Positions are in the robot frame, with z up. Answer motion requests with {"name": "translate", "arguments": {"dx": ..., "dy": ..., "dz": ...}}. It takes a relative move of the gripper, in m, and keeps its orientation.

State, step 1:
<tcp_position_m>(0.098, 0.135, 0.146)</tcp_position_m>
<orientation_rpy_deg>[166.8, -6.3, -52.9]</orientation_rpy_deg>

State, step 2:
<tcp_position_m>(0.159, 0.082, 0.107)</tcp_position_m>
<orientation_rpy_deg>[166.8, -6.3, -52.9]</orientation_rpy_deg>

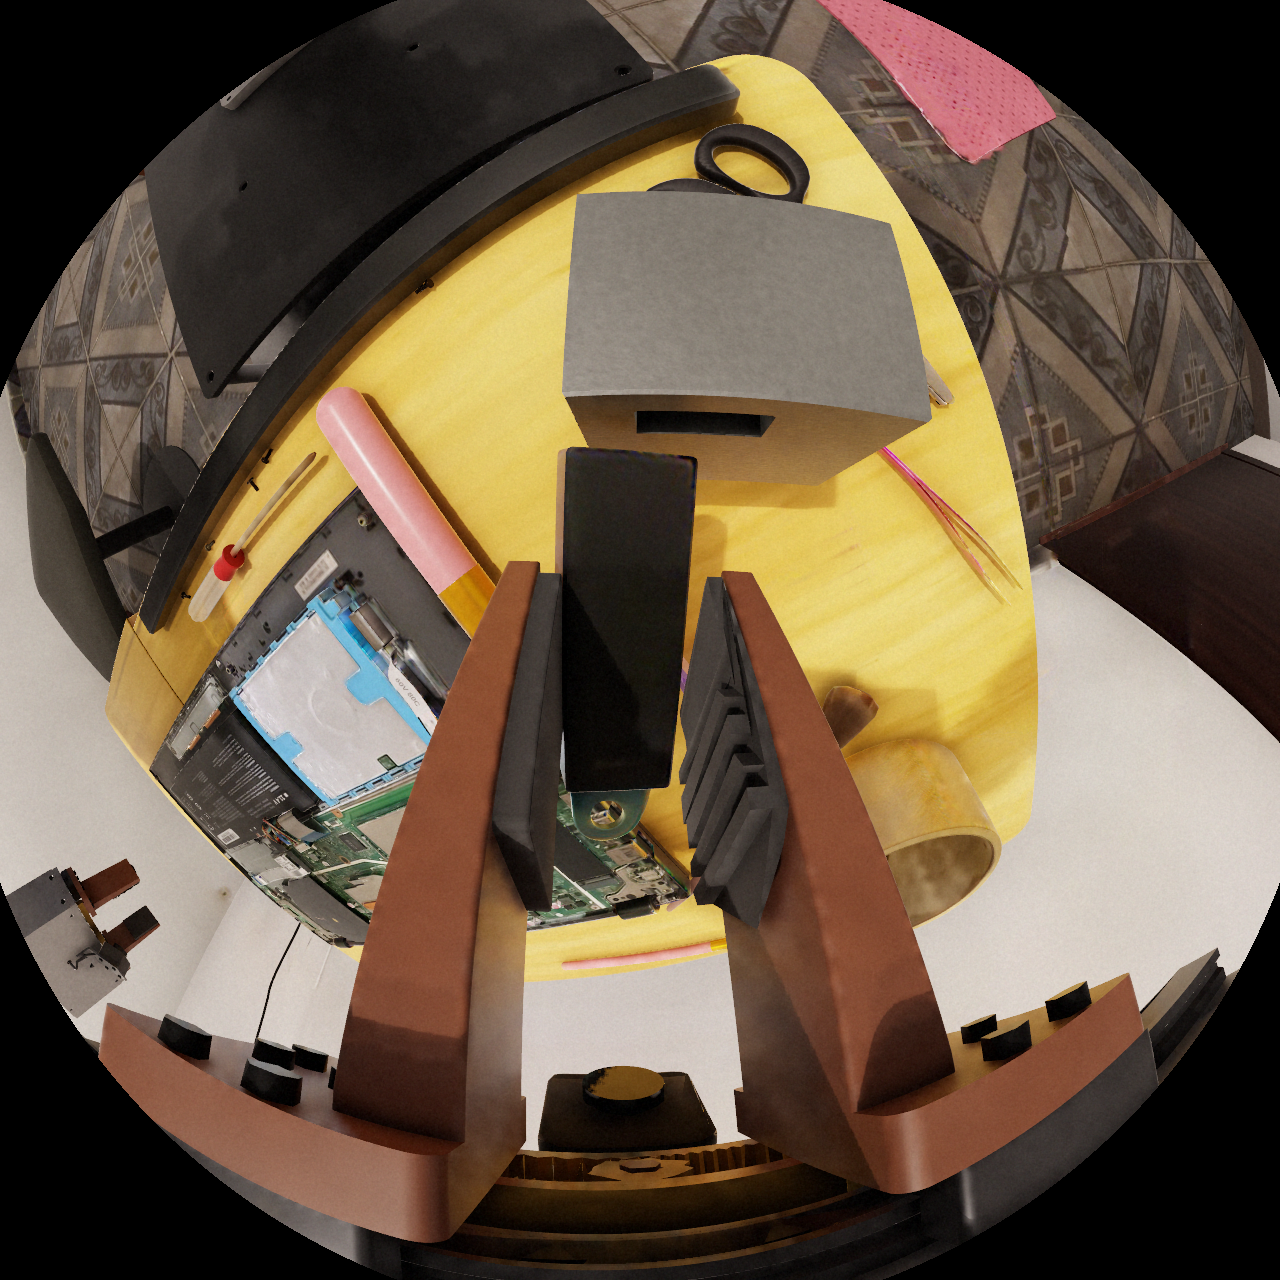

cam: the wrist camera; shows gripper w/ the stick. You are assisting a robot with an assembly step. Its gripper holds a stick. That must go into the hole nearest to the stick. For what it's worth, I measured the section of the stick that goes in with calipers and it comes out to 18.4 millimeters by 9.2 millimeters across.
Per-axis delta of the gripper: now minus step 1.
(0.061, -0.053, -0.039)
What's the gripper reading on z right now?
0.107
